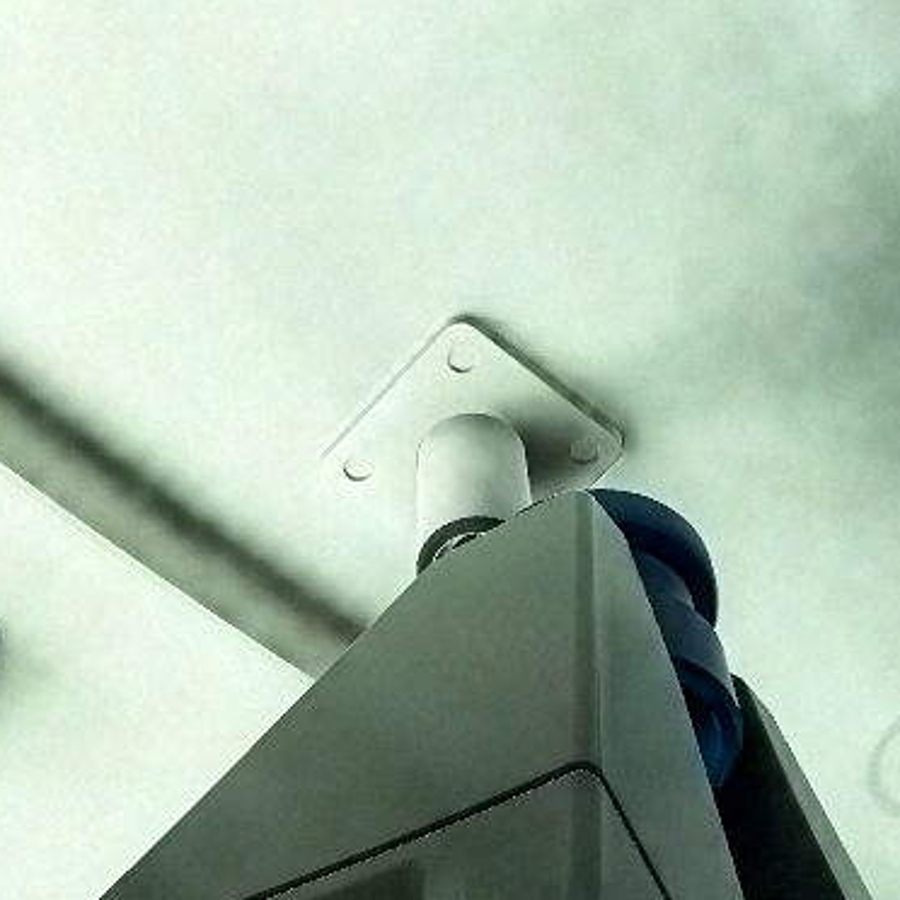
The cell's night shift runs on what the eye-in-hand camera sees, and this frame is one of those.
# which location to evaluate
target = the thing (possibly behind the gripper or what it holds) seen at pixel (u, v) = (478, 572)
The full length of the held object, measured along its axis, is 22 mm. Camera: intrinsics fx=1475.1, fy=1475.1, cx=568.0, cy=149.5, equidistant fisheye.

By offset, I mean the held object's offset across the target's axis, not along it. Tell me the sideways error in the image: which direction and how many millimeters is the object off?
Right, 7.2 mm

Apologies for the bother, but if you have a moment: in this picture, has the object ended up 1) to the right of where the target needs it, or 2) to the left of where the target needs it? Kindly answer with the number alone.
1

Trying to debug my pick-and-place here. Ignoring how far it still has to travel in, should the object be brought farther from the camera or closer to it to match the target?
Farther

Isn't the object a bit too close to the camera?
Yes

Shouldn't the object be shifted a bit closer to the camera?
No
